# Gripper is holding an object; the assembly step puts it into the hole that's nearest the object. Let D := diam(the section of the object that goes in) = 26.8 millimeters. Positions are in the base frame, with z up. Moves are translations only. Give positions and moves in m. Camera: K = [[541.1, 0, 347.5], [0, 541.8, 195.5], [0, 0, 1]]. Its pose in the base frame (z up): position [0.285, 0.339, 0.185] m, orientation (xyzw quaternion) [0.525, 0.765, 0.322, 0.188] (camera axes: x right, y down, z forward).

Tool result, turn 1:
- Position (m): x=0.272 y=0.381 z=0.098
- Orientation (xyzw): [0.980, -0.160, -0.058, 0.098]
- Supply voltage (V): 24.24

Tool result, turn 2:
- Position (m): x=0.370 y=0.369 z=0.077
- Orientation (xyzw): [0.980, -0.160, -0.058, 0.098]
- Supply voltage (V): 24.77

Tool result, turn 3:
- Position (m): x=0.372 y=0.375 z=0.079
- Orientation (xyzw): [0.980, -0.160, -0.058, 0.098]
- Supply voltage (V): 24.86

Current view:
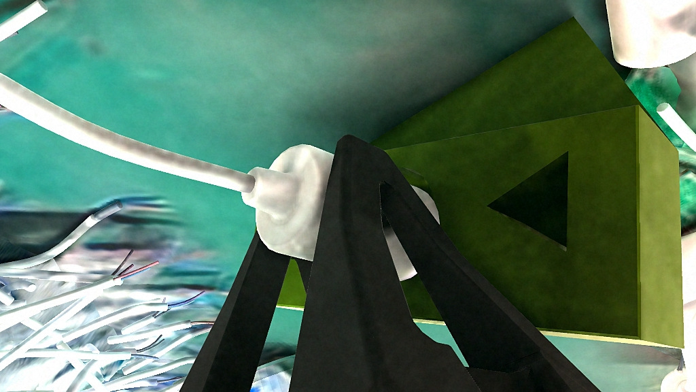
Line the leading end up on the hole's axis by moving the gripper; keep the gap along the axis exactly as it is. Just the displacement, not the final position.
x=0.000 y=-0.003 z=-0.008
